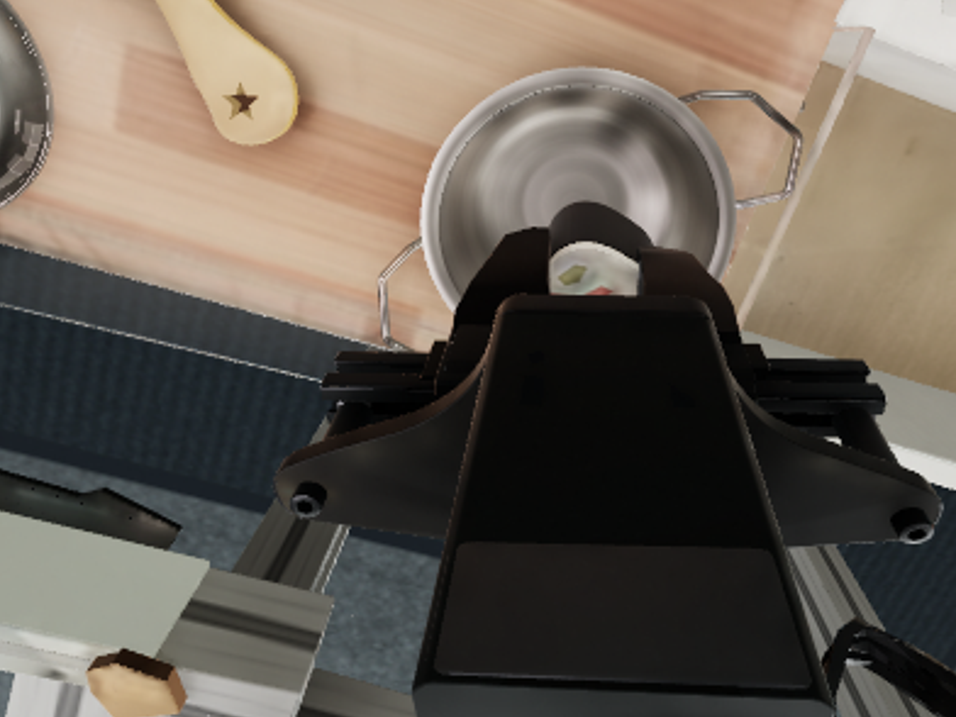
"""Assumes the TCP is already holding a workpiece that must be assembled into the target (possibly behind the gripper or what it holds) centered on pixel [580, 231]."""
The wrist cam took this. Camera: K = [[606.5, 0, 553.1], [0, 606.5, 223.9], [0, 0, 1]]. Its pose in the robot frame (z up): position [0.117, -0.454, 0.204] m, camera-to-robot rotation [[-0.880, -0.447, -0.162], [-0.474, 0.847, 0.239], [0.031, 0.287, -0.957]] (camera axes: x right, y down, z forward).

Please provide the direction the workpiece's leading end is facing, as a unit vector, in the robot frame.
[0.04, -0.24, -0.97]
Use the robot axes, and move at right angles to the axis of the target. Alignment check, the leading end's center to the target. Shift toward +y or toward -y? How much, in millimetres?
0 mm
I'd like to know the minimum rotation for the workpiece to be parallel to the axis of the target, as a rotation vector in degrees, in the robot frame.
[14, 3, 0]
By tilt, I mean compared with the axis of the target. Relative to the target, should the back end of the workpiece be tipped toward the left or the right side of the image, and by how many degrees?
Toward the right side, 7.5 degrees
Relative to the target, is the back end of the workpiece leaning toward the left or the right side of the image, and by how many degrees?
Toward the left side, 7.5 degrees
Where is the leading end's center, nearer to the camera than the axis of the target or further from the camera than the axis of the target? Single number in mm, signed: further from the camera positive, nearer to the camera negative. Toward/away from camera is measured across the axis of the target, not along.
0
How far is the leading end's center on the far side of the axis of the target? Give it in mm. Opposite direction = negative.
0
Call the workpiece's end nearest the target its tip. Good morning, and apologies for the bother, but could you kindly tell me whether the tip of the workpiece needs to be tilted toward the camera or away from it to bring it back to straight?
Away
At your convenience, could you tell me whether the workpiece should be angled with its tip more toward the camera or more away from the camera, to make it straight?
Away
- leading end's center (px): (588, 257)
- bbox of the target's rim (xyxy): [438, 87, 720, 357]
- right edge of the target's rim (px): (719, 196)
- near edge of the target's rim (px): (545, 90)
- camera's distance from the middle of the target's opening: 18.4 cm
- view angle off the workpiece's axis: 33.3°
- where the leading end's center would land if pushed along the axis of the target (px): (581, 231)
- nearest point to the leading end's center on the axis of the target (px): (586, 256)
